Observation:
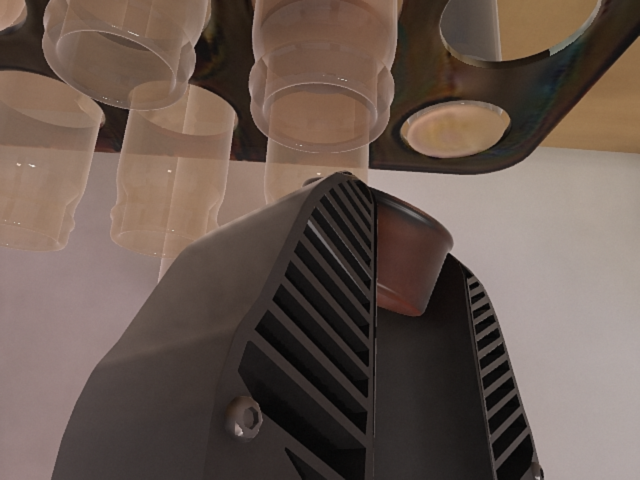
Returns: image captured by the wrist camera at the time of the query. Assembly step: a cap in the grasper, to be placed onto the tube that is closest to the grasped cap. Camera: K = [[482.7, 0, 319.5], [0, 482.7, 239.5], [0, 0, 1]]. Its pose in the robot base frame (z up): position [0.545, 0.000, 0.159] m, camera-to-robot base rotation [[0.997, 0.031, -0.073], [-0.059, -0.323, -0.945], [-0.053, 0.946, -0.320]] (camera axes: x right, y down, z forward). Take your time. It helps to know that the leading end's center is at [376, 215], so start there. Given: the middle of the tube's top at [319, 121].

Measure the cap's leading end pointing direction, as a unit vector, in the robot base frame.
[0.35, 0.11, -0.93]
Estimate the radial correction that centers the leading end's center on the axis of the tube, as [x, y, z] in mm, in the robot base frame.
[-11.3, 8.7, 0.0]
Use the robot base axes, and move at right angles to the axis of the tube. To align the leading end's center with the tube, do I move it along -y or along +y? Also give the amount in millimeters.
9 mm +y
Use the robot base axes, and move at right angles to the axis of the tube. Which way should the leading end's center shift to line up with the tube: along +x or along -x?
-x
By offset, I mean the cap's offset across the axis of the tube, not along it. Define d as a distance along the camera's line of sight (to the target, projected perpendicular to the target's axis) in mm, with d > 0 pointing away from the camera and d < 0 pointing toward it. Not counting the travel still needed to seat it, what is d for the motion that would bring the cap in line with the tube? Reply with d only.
-8
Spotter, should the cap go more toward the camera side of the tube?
Yes
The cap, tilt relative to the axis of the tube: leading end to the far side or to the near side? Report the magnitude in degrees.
7 degrees to the near side
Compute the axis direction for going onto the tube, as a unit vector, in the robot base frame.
[0.00, 0.00, -1.00]
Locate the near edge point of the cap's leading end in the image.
[379, 189]
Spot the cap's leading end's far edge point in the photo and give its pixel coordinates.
[374, 233]
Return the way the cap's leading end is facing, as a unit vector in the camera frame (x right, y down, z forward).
[0.40, -0.90, 0.17]
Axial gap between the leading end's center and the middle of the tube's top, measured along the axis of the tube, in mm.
15 mm
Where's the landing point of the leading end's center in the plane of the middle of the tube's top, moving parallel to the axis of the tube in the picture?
[377, 145]
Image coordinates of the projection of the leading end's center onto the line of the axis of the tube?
[315, 195]
